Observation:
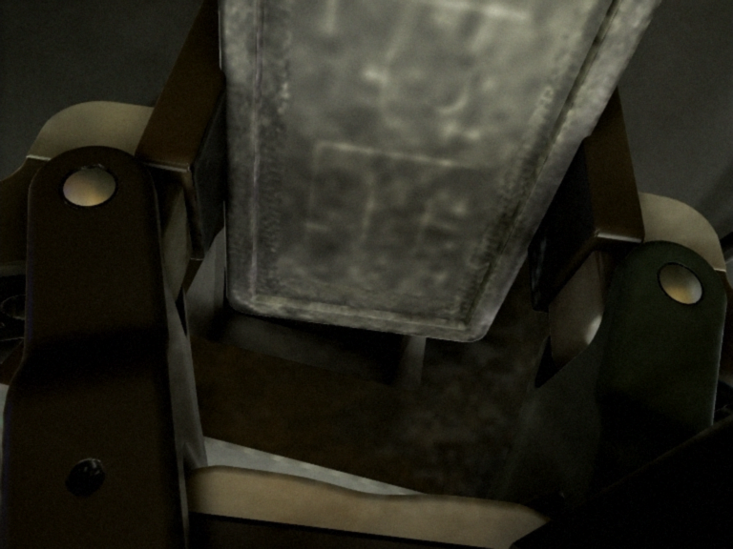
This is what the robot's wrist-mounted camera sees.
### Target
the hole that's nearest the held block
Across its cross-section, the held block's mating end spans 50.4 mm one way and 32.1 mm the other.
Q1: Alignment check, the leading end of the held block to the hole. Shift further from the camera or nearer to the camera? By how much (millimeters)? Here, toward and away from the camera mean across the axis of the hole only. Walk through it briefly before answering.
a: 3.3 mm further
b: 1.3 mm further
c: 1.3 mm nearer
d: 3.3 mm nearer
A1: Leading end at (361, 273), hole at (313, 300)
Gap along the axis ≈ 8.9 mm
Pushed straight in, it lands at (353, 299)
Its miss has a component of 11.7 px further from the camera
Scale that way ≈ 3.5 px/mm
Offset = 11.7 / 3.5 = 3.3 mm
Final answer: d
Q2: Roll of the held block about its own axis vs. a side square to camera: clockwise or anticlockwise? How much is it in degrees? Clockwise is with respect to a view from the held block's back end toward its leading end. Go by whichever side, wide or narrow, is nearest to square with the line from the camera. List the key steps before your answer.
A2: Across its leading end, its midline runs from (247, 256) to (471, 290)
Square to the camera, that would run from (249, 248) to (472, 298)
So it's rolled about 5° anticlockwise
Final answer: anticlockwise, 5°
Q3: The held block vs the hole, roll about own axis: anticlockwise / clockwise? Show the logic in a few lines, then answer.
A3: Across its leading end, its midline runs from (247, 256) to (471, 290)
Matched to the hole, that would run from (250, 247) to (472, 299)
So it's rolled about 6° anticlockwise
Final answer: anticlockwise
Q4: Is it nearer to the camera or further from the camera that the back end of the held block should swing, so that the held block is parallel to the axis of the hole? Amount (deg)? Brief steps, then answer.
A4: If it were straight, the held block would be seen about 43° from end-on
It's seen about 43° from end-on
Its back end leans 43 - 43 = 0°
Final answer: 0°
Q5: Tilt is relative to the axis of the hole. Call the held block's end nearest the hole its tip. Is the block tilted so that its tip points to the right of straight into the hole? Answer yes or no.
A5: yes
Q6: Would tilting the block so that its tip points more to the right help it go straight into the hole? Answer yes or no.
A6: no
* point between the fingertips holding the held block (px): (405, 55)
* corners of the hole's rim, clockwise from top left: (224, 219), (433, 277), (419, 395), (168, 328)
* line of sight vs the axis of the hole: 39°
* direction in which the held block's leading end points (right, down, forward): [-0.16, 0.66, 0.73]
